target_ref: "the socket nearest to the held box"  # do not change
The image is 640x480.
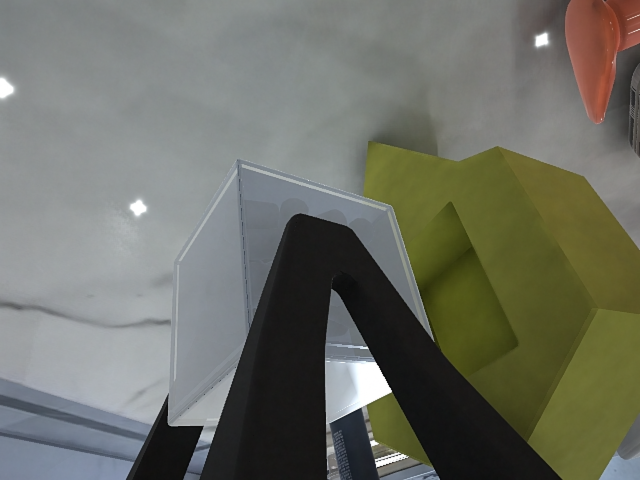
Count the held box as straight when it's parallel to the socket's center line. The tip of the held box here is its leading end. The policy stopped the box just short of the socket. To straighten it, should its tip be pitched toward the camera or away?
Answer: Its tip should be pitched toward the camera.

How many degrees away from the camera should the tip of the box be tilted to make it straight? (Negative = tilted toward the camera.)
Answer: -5°

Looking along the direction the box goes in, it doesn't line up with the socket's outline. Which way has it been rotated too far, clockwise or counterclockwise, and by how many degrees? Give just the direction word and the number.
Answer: clockwise 4

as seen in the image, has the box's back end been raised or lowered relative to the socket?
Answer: it's been raised.

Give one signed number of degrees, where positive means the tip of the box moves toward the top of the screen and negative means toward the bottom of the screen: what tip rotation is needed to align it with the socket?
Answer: 2

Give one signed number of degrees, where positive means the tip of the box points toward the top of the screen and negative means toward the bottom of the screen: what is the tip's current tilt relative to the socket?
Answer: -2

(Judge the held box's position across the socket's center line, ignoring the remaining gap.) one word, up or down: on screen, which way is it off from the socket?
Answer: down

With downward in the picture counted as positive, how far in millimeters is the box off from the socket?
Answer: +4.0 mm
